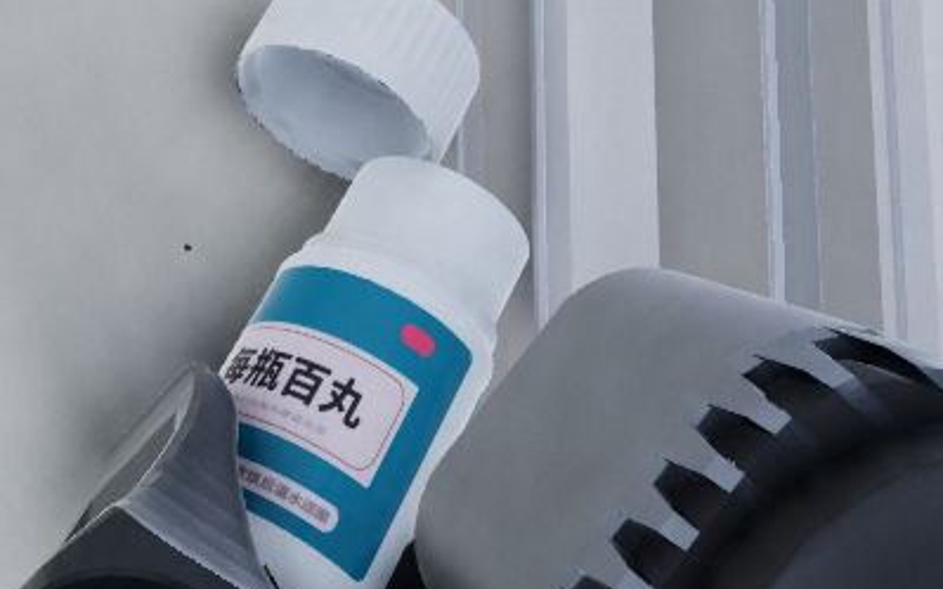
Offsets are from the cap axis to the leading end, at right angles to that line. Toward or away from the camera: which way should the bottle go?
Toward the camera

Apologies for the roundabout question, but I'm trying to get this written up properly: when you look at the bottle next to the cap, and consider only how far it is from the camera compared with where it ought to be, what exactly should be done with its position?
Move it closer to the camera

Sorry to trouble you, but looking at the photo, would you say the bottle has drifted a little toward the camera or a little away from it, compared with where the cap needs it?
away

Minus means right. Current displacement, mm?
-22.5 mm

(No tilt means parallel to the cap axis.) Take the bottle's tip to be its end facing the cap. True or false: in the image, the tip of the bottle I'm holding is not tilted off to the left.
True

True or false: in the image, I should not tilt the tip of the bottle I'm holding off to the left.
False

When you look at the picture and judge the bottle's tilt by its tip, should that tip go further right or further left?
The tip should go further left.
